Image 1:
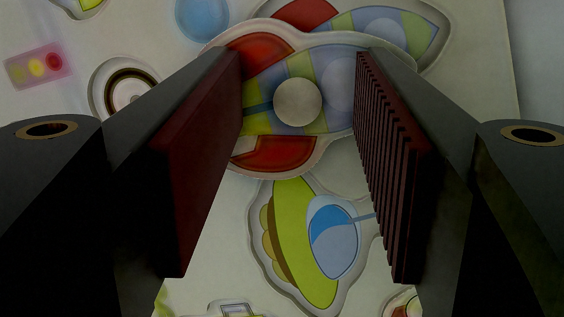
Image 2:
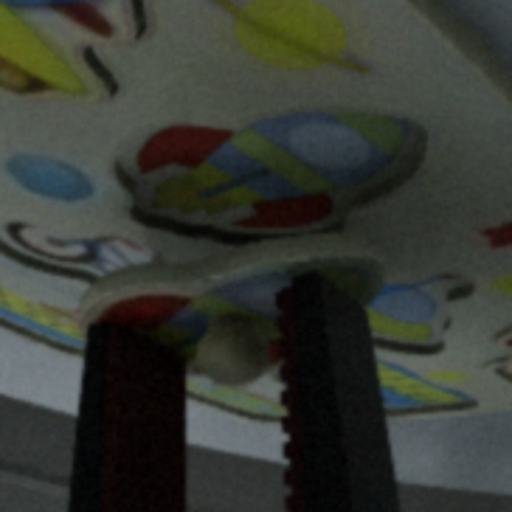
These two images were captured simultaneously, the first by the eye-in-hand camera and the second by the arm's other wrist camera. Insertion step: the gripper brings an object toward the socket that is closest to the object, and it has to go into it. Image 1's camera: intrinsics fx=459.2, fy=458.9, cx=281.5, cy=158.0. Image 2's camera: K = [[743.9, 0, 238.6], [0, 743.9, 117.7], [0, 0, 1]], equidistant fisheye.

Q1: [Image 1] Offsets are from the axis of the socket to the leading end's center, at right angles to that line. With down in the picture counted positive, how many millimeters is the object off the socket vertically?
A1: 8.7 mm
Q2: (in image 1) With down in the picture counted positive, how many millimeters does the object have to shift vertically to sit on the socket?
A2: -8.7 mm
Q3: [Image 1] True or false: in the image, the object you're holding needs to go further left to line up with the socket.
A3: False
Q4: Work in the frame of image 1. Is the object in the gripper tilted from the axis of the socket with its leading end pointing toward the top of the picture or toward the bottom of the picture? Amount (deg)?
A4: 0°
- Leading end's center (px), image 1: (287, 97)
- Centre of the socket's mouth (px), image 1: (329, 58)
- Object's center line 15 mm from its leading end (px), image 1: (285, 110)
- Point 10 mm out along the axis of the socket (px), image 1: (324, 62)
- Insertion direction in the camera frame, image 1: [0.24, -0.34, 0.91]
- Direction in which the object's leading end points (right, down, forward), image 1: [0.05, -0.35, 0.94]
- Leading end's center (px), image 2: (222, 306)
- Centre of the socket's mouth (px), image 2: (258, 187)
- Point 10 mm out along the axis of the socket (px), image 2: (249, 235)
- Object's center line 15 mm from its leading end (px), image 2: (221, 380)
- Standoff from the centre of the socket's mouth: 20.0 mm
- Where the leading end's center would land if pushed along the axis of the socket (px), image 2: (240, 213)
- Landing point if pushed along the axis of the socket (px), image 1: (301, 83)
